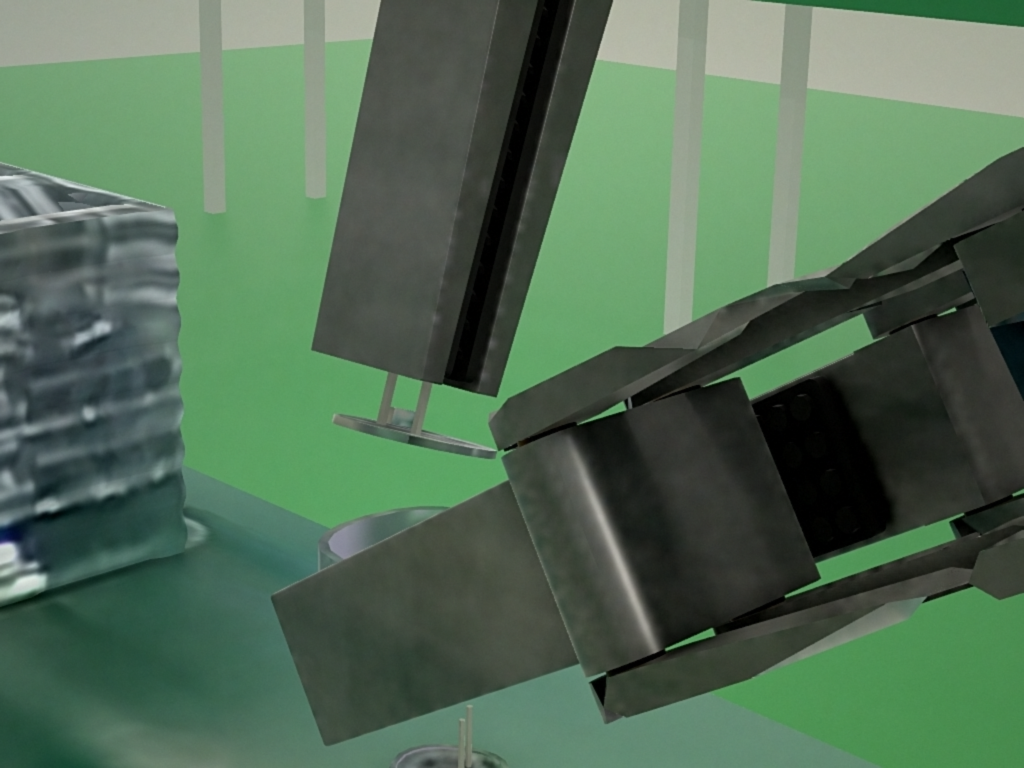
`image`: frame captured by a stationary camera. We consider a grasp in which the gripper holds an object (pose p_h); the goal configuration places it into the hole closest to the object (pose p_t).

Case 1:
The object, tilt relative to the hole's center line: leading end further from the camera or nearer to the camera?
nearer
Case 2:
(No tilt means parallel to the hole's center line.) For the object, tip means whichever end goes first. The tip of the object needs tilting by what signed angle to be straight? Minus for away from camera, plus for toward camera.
-15.4°
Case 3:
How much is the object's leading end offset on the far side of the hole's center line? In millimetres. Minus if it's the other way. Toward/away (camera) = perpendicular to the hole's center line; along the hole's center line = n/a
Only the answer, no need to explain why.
0.1
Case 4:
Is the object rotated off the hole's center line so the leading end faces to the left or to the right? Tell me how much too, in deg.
12.9 deg left
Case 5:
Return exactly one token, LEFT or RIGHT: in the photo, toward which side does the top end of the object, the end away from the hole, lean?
RIGHT
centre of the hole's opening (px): [414, 539]
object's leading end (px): [414, 440]
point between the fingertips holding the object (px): [408, 352]
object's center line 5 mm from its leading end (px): [422, 405]
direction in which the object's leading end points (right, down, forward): [-0.23, 0.97, 0.01]
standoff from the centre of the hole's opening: 14.6 mm
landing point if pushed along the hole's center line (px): [413, 539]
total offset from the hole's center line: 0.1 mm
